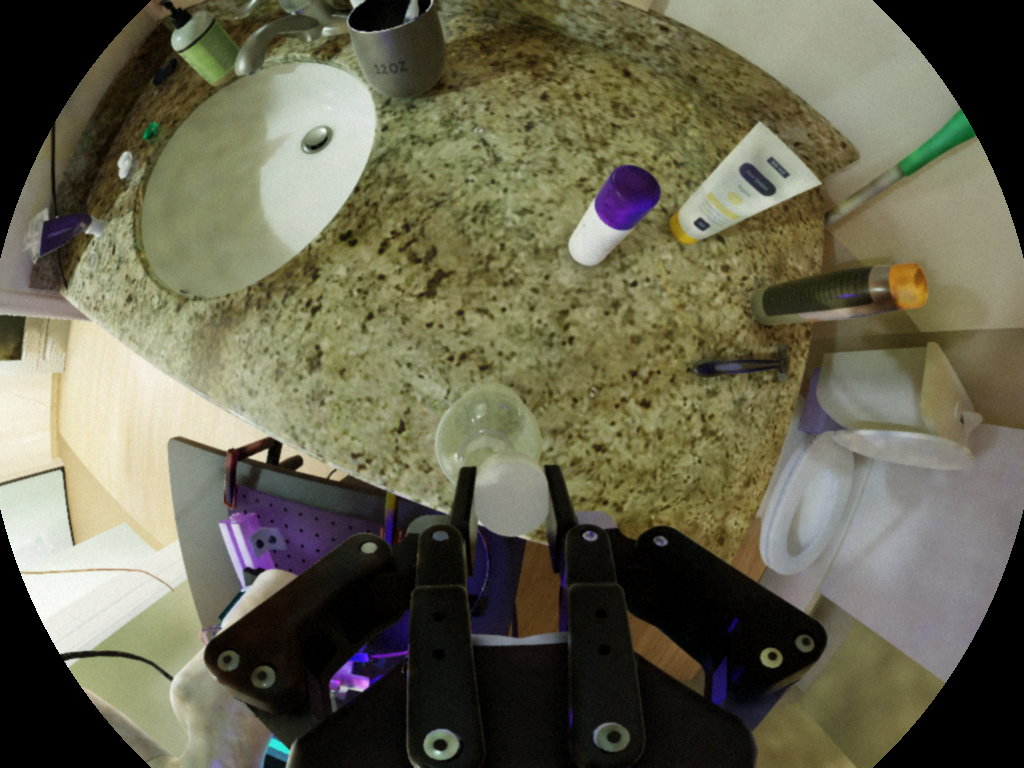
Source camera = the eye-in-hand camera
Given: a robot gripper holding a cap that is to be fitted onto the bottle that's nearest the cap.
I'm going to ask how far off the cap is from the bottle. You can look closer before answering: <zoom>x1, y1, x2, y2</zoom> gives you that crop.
<zoom>410, 420, 580, 590</zoom>
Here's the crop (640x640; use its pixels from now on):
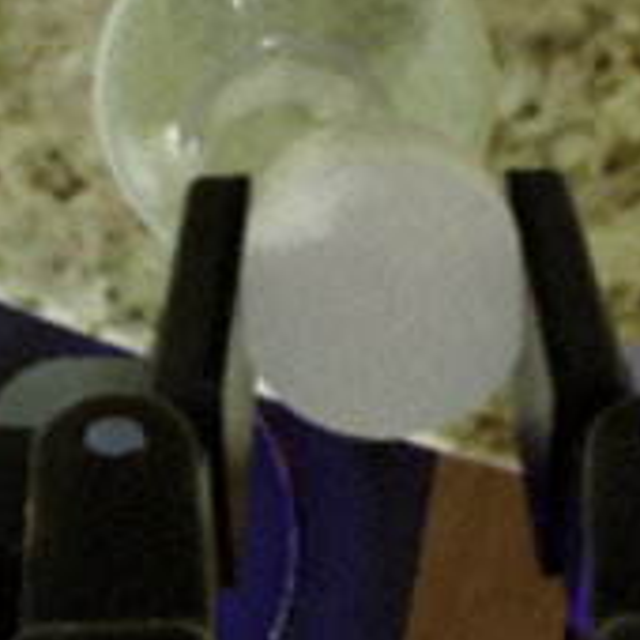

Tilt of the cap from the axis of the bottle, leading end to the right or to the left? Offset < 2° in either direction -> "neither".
neither

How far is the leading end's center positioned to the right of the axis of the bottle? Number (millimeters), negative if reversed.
10

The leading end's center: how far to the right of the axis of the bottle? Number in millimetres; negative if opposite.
10

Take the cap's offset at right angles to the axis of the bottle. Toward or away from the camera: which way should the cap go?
Toward the camera

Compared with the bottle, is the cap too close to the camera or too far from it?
Too far

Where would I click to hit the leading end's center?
(376, 248)

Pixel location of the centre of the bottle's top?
(287, 179)

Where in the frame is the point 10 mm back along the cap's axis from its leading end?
(381, 278)

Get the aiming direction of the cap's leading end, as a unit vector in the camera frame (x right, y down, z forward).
[-0.05, -0.02, 1.00]

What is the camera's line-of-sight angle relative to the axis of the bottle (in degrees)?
16

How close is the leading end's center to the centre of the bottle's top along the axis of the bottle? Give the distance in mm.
18 mm

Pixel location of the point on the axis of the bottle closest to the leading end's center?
(282, 226)

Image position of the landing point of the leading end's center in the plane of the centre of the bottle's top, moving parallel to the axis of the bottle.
(371, 198)
